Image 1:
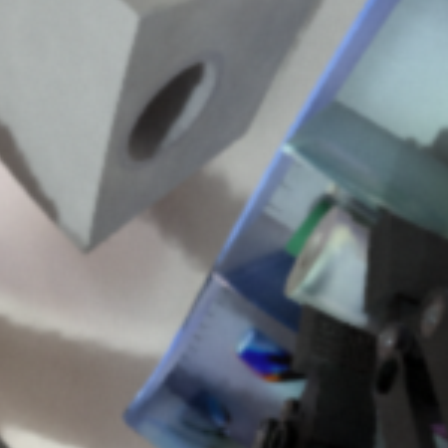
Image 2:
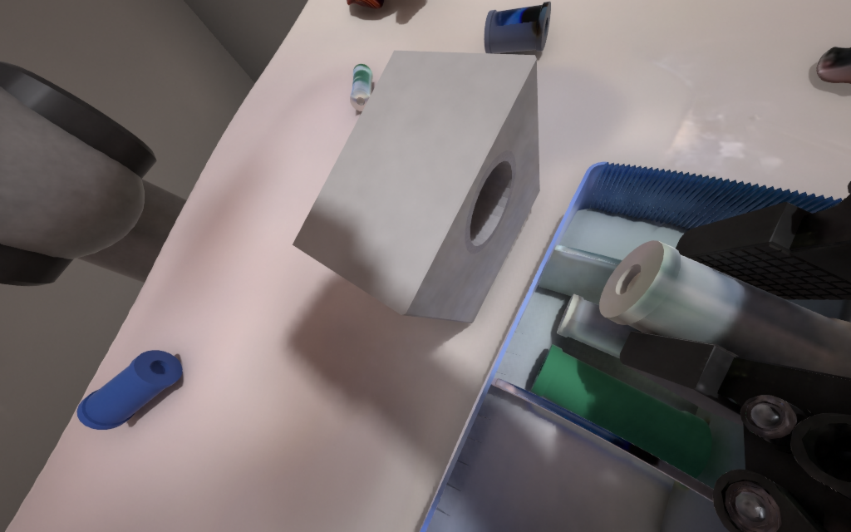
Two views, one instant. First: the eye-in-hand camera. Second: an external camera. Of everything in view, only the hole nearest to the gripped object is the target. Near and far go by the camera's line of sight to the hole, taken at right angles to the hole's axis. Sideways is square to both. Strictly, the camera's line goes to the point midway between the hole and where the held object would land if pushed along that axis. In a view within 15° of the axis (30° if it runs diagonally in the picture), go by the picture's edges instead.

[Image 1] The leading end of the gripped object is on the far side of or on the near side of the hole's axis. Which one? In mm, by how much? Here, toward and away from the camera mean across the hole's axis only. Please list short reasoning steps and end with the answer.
Image 1: leading end at [310, 251], hole at [173, 112]
Image 2: leading end at [627, 279], hole at [492, 206]
Let g be the gap along the axis, d the offset away from image 1's camera, and s the offset downward in image 1
s ≈ 3.2 mm
In image 1 it looks 34.7 mm out along the axis: 0.93 g + 0.36 d - 0.01 s = 34.7
In image 2 it looks 5.9 mm across the axis (down is positive): 0.93 d + 0.36 s = 5.9
Solving: g = 35.4 mm, d = 5.1 mm
Final answer: far side, 5.1 mm
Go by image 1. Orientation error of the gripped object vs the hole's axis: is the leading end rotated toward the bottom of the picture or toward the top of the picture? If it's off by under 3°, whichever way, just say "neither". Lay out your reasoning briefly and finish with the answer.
Leading end at [310, 251]
10 mm back along its center line: [357, 275]
If it were straight, that would be at [353, 284]
The difference has a component of 8.9 px toward the top of the picture
At about 5.38 px/mm, that's 8.9 / 5.38 = 1.7 mm
Its tail end leans asin(1.7 / 10) = 10° that way, so its leading end points toward the bottom of the picture
Final answer: down
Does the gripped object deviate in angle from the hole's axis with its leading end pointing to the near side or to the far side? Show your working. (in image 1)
If it were straight, the gripped object would be seen about 90° from end-on
It's seen about 100° from end-on
Its tail end leans 100 - 90 = 10° to the far side, so its leading end points to the near side
Final answer: near side
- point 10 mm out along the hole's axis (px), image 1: [212, 147]
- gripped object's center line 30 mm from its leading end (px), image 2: [788, 354]
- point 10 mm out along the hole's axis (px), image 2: [527, 217]
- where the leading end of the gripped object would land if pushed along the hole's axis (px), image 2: [483, 226]
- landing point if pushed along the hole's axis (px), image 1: [169, 131]
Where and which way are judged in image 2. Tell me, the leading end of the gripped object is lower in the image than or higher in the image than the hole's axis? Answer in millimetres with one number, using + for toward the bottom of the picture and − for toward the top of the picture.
5.9
